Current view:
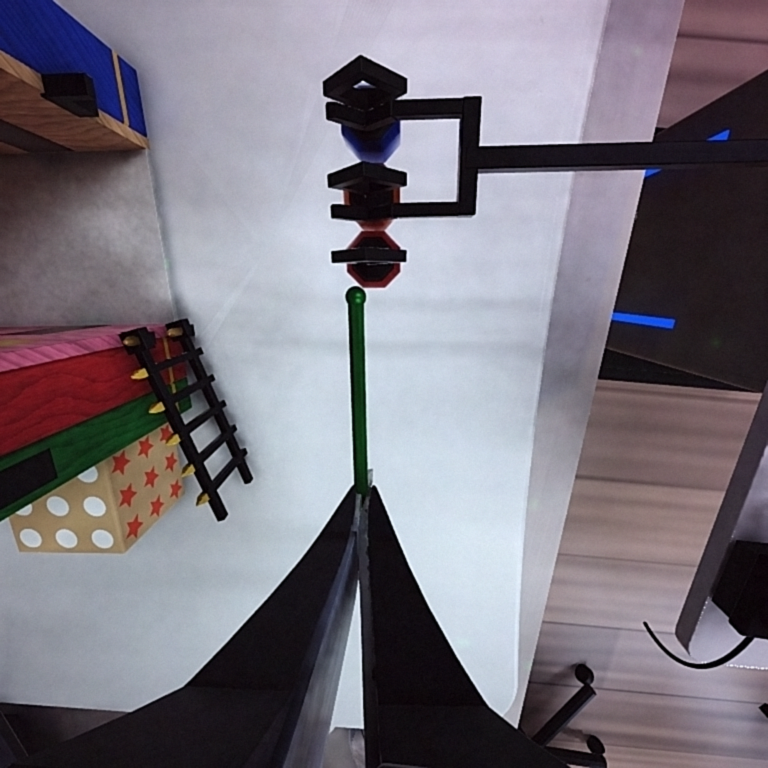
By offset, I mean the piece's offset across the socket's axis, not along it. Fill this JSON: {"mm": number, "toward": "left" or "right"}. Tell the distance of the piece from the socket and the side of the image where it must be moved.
{"mm": 3.6, "toward": "right"}
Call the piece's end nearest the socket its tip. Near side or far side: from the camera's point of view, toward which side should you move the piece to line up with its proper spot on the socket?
Far side
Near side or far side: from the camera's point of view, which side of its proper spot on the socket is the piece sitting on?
Near side
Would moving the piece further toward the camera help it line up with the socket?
No
